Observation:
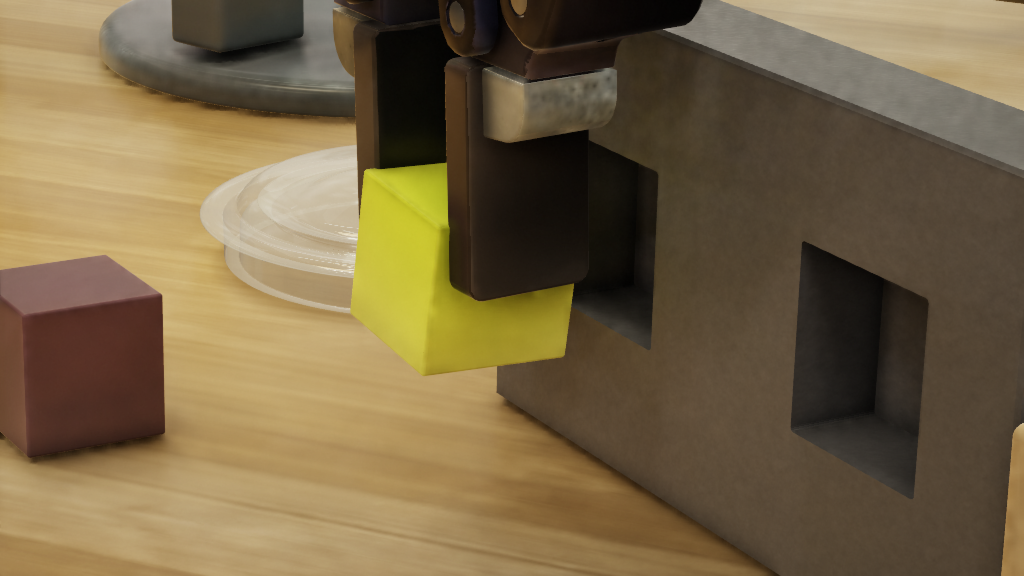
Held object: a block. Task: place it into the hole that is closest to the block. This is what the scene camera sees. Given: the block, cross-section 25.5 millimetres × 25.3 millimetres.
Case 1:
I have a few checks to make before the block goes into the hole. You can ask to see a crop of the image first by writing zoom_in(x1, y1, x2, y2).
zoom_in(300, 0, 750, 450)
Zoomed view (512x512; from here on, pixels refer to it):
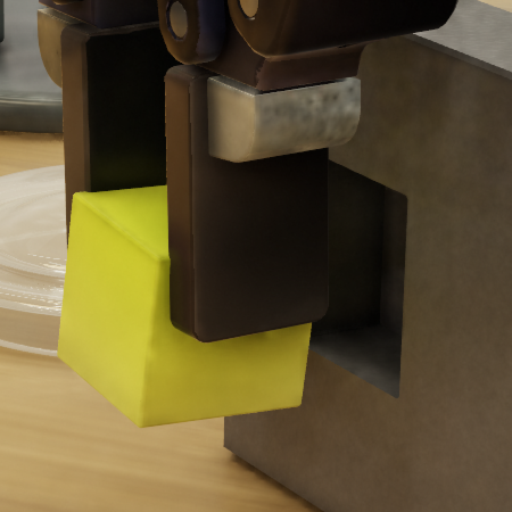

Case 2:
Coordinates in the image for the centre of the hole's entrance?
(347, 270)

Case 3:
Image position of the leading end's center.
(267, 290)

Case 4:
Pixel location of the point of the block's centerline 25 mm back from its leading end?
(114, 308)

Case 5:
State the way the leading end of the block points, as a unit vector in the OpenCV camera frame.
[0.86, -0.10, 0.50]

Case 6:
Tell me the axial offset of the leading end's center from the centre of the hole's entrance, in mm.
15 mm

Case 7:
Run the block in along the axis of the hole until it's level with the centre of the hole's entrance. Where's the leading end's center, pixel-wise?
(355, 277)

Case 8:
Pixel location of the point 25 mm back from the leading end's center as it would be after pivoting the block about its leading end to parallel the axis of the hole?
(113, 314)

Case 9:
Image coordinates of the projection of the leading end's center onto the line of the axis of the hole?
(260, 283)

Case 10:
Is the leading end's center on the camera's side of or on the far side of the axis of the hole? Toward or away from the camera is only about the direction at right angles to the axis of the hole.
Camera's side

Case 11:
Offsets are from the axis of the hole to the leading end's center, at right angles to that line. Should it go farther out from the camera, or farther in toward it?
Farther out from the camera, 2 mm.

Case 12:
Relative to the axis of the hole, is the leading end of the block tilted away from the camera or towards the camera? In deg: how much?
Away, 1.3°

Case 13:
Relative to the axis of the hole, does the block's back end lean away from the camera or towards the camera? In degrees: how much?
Towards, 1.3°

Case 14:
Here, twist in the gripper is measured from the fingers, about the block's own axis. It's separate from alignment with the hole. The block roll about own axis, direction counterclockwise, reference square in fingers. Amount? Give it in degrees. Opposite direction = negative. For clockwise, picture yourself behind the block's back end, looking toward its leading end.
-7.3

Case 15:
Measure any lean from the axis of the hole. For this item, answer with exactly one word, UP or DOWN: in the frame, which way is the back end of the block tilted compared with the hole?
UP

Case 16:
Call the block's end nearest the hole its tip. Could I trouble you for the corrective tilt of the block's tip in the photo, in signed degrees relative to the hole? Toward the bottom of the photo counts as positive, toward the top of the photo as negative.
-2.0°

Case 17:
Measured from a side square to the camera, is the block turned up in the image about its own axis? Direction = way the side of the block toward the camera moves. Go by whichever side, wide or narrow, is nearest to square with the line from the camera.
No

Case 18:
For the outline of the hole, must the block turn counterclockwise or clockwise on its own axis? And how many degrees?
Counterclockwise, 6.2°

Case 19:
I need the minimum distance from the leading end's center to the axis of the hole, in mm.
2 mm
